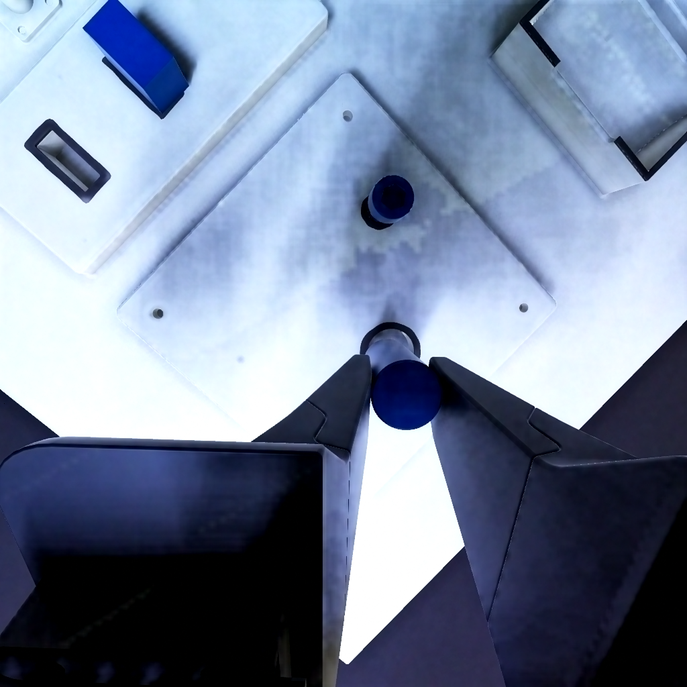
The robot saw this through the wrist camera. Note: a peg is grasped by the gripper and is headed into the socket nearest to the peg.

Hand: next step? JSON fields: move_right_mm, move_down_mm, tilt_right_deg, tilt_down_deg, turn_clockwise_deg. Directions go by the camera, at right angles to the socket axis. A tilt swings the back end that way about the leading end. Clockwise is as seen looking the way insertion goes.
{"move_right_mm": 2.5, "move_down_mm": -2.4, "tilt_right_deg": 7, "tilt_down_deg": 1, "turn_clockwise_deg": 0}
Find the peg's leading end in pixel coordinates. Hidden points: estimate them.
[387, 362]
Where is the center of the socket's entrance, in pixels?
[391, 352]
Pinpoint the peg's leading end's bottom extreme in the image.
[386, 385]
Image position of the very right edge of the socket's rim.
[414, 352]
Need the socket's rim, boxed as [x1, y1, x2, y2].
[367, 328, 414, 376]
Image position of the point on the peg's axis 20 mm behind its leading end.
[392, 372]
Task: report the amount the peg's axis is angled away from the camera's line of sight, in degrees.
10
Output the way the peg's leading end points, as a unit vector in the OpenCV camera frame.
[0.02, -0.10, 0.99]
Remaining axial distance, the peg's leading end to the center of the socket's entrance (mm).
Hard to tell from nearly end-on: roughly 0 to 14 mm. A side view would settle it.
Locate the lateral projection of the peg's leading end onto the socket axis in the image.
[394, 355]
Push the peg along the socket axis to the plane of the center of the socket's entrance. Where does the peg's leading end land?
[384, 359]
